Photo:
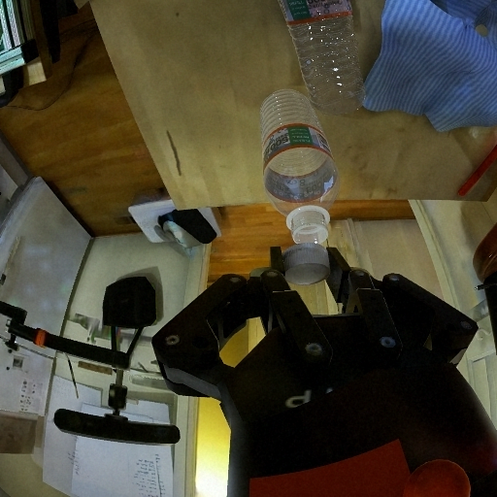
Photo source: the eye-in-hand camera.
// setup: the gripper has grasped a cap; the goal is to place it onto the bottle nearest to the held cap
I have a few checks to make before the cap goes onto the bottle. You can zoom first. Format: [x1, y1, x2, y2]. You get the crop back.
[250, 190, 350, 290]
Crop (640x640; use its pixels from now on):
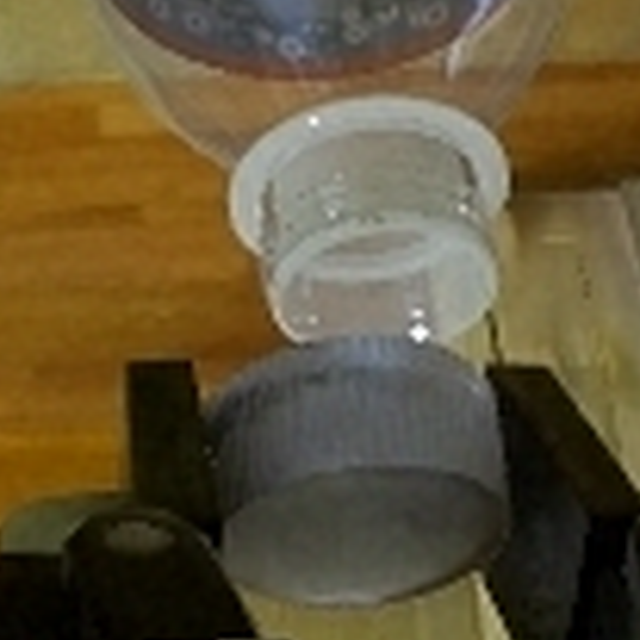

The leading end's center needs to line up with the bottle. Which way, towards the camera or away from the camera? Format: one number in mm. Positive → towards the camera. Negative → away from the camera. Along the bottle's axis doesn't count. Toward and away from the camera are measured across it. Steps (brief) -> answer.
Leading end at (347, 418), bottle at (385, 295)
Gap along the axis ≈ 16.1 mm
Pushed straight on, it lands at (332, 290)
Its miss has a component of 12.4 px towards the camera
Scale that way ≈ 5.41 px/mm
Offset = 12.4 / 5.41 = 2.3 mm
=> -2.3

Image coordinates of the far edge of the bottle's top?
(392, 359)

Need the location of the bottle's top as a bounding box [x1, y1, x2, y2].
[270, 223, 498, 359]

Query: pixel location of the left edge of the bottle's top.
(270, 310)

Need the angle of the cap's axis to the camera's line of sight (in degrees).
58°

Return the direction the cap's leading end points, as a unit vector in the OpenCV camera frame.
[0.02, -0.82, 0.56]
